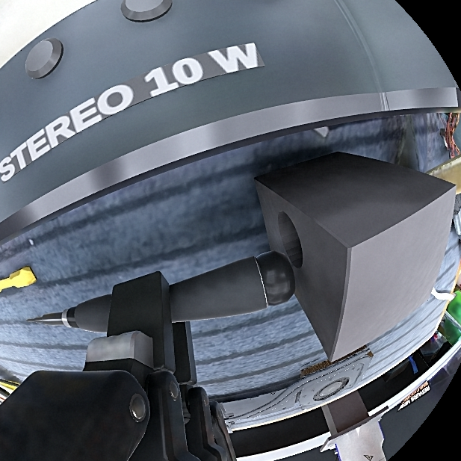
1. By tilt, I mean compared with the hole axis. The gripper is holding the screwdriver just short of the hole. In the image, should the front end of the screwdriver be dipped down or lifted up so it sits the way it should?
up
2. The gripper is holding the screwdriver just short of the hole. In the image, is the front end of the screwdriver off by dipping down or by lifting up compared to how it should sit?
down
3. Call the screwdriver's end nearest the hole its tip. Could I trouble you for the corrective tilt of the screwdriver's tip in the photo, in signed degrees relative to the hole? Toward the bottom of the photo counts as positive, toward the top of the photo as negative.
-2°
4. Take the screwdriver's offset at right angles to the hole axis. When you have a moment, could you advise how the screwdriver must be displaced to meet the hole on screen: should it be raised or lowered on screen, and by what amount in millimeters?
Raised, 12.2 mm
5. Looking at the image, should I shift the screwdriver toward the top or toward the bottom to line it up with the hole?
Shift it toward the top of the image.
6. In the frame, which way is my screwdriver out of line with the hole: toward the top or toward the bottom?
bottom
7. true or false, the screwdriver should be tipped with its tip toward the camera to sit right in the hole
false
